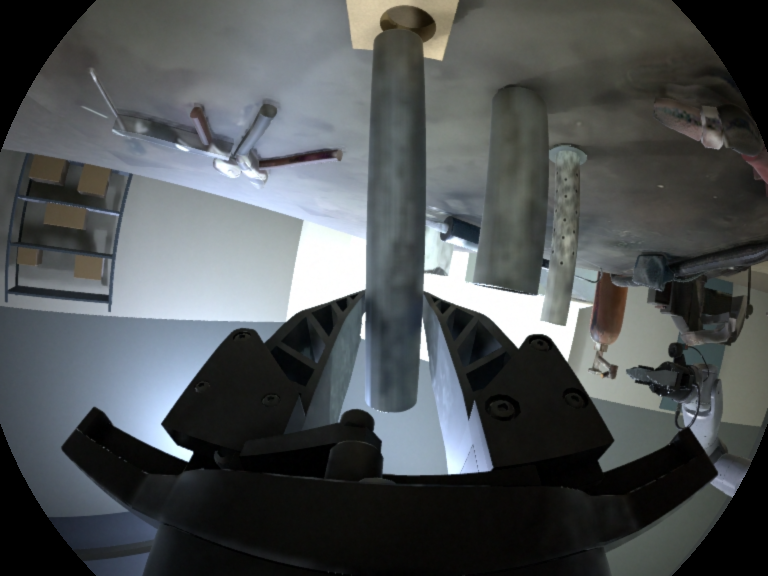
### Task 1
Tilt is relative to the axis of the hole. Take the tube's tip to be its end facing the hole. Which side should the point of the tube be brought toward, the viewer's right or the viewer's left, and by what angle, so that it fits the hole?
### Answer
The viewer's right, 10°

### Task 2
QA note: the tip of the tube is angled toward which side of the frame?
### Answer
Left

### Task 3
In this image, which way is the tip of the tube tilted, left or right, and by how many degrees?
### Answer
Left, 10 degrees

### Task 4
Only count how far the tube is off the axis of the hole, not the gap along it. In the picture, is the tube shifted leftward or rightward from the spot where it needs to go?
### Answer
It's shifted leftward.

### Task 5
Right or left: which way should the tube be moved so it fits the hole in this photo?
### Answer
right

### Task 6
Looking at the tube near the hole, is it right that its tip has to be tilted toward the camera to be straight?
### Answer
No

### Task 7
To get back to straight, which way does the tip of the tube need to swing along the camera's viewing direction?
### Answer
Away from the camera

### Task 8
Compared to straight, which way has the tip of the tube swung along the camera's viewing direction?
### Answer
Toward the camera

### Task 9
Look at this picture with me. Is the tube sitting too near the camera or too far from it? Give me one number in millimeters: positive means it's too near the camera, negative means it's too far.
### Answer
-8 mm

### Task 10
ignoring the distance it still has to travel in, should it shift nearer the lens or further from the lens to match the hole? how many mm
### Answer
nearer the lens, 8 mm
